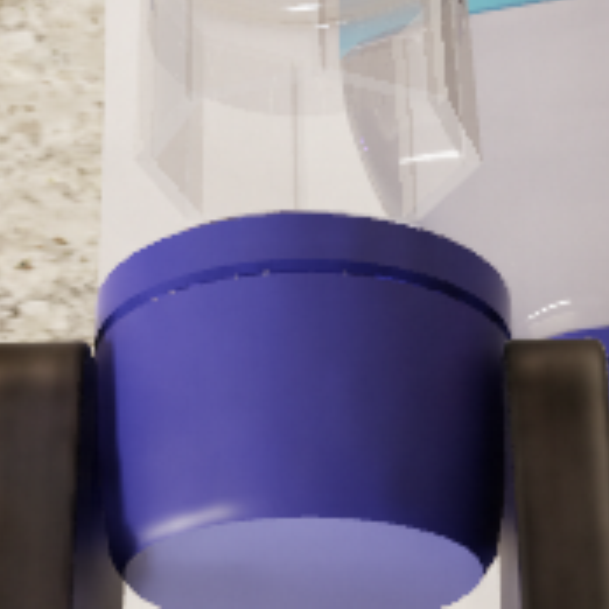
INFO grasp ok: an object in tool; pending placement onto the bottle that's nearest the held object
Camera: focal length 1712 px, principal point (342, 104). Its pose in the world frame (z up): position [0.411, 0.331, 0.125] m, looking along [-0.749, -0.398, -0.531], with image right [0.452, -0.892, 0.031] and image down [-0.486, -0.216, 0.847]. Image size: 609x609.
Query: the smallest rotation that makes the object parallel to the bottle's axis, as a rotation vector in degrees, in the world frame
[1, 0, 0]
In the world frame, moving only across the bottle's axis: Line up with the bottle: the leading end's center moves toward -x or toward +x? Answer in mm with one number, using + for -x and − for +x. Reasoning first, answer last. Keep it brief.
Move to the right ≈ 0.7 mm, along [0.45, -0.90, 0.00]
Move away from the viewer ≈ -7.6 mm, along [-0.90, -0.45, 0.00]
x: 0.7 × 0.45 + -7.6 × -0.9 = 7.2 mm
Answer: -7.2
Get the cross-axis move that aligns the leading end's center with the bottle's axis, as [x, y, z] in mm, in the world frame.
[7.1, 2.7, 0.0]
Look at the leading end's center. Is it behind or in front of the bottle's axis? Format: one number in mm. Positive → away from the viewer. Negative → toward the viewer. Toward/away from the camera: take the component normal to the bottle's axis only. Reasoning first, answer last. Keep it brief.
Leading end at (304, 302), bottle at (310, 162)
Gap along the axis ≈ 8.0 mm
Pushed straight on, it lands at (302, 210)
Its miss has a component of 47.8 px away from the viewer
Scale that way ≈ 6.33 px/mm
Offset = 47.8 / 6.33 = 7.6 mm
Answer: +7.6
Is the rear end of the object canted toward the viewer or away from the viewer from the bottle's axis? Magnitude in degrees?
Toward, 1 degree
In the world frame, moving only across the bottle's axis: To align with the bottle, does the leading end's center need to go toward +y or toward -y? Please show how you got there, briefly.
Move to the right ≈ 0.7 mm, along [0.45, -0.90, 0.00]
Move away from the viewer ≈ -7.6 mm, along [-0.90, -0.45, 0.00]
y: 0.7 × -0.9 + -7.6 × -0.45 = 2.8 mm
Answer: +y
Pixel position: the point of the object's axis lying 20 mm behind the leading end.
(304, 557)
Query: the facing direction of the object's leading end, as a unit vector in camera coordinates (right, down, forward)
[-0.01, -0.84, 0.54]
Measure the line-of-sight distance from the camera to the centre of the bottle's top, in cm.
13.0 cm
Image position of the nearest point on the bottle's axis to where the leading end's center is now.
(312, 257)
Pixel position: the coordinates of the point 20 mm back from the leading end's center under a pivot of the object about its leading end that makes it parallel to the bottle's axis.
(309, 559)
